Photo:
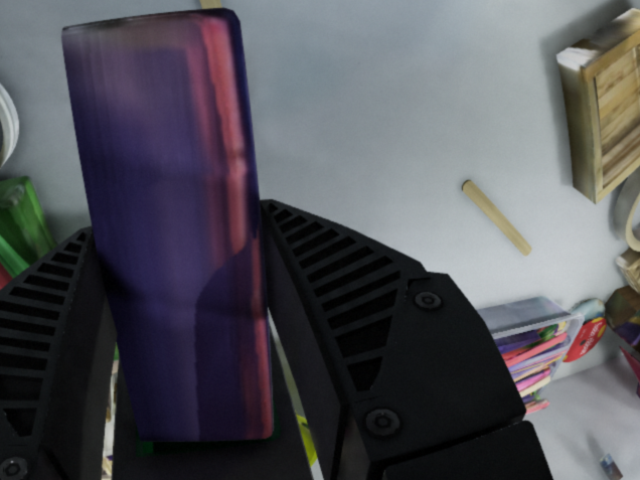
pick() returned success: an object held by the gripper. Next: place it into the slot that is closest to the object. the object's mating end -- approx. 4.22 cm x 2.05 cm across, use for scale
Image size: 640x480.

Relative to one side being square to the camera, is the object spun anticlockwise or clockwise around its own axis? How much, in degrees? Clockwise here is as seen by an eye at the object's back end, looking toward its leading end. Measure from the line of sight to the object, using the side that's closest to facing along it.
7 degrees clockwise
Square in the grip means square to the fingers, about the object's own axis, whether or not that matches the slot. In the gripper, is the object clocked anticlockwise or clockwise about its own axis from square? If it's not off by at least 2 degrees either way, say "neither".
Clockwise
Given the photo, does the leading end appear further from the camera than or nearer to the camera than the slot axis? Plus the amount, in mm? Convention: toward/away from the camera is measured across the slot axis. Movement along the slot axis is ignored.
2.0 mm nearer
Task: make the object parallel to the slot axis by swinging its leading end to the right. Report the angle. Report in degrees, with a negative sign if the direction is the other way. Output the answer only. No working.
1
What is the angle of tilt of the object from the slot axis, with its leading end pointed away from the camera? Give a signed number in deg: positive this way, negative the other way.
-5
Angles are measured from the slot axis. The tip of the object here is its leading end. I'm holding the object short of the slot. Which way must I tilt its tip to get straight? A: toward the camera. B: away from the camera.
B
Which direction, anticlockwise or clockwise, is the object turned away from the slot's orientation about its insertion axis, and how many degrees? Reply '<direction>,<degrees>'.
clockwise,6
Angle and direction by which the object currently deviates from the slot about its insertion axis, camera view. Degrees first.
6° clockwise
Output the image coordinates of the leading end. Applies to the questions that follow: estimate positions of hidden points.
[207, 422]
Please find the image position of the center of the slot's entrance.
[206, 420]
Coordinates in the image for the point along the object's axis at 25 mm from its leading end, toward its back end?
[200, 367]
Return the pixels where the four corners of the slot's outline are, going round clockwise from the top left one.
[143, 403], [263, 388], [275, 436], [143, 453]
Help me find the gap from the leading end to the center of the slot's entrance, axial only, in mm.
1.7
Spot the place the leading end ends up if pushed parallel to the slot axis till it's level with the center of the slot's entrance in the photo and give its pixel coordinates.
[207, 425]
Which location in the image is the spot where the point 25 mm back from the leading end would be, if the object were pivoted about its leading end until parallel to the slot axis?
[199, 373]
